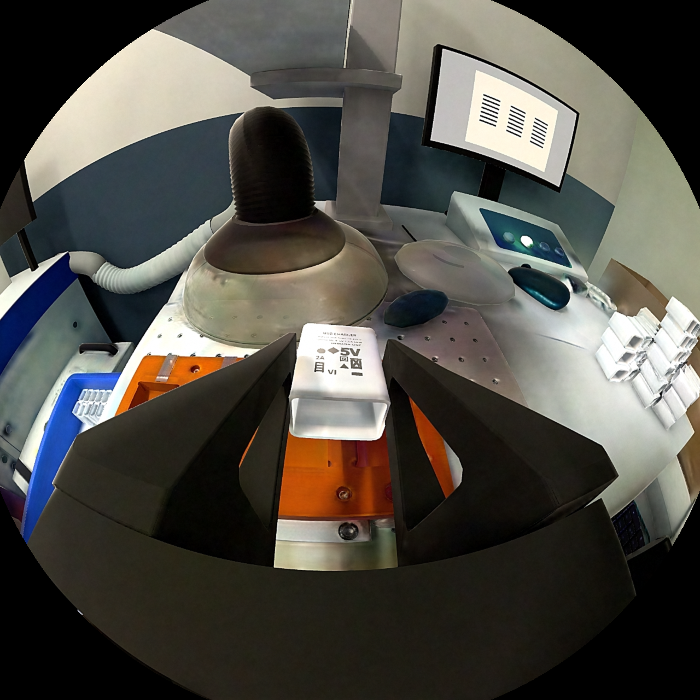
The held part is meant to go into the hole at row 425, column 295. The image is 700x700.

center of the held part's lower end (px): (335, 395)
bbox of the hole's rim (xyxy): [255, 389, 331, 467]
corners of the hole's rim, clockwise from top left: (267, 389), (330, 390), (331, 467), (255, 464)
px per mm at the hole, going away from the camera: 1.6
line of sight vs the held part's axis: 44 deg
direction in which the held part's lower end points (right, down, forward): [-0.11, 0.80, 0.59]
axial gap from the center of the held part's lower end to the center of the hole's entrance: 3.24 cm
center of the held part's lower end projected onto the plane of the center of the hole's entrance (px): (333, 429)
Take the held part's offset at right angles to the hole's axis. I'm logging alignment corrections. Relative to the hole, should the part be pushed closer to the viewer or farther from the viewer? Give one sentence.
It should be pushed farther from the viewer.
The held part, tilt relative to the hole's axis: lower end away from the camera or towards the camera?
towards
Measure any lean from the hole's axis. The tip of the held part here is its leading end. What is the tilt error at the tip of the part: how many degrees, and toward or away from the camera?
9° toward the camera
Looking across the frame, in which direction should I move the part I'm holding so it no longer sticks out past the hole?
To the left.
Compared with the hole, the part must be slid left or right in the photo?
Left
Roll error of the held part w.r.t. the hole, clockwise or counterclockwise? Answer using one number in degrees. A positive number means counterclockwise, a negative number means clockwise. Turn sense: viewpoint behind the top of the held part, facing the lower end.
-1
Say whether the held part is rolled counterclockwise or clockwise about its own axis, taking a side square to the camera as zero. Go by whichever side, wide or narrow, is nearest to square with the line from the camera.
counterclockwise
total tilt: 10 deg
